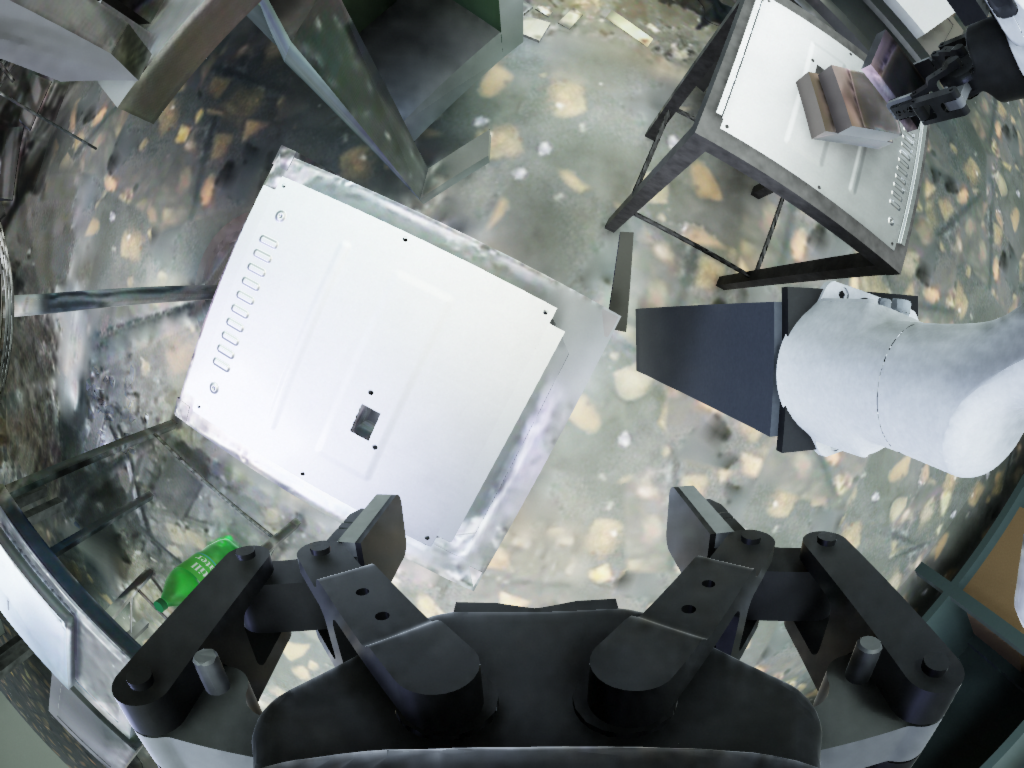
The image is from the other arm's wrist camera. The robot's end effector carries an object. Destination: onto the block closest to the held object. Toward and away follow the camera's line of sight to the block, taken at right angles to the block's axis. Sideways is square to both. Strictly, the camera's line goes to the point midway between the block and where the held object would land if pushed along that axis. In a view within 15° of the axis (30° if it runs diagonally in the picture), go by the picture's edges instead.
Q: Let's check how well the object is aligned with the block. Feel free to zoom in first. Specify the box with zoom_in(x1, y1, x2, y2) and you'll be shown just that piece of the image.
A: zoom_in(780, 0, 950, 170)
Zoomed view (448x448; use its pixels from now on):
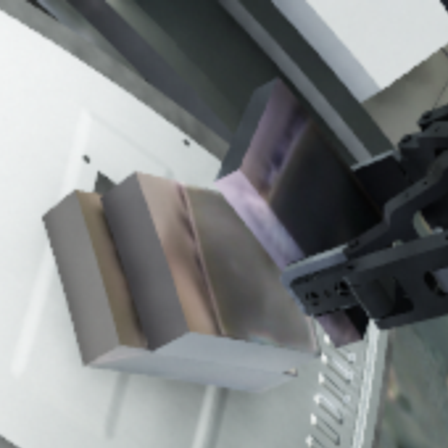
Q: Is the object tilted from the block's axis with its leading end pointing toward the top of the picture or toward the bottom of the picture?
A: Up
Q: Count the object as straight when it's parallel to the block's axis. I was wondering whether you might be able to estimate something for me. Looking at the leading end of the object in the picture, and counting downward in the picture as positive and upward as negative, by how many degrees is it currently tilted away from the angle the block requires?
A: -5°
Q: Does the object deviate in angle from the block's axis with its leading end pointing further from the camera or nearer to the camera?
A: Nearer
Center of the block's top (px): [234, 264]
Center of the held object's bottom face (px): [297, 214]
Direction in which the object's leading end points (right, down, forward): [-0.05, -0.19, 0.98]
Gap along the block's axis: 50.5 mm
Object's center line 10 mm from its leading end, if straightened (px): [312, 206]
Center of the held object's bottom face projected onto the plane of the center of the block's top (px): [227, 256]
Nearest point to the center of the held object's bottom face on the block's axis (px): [305, 224]
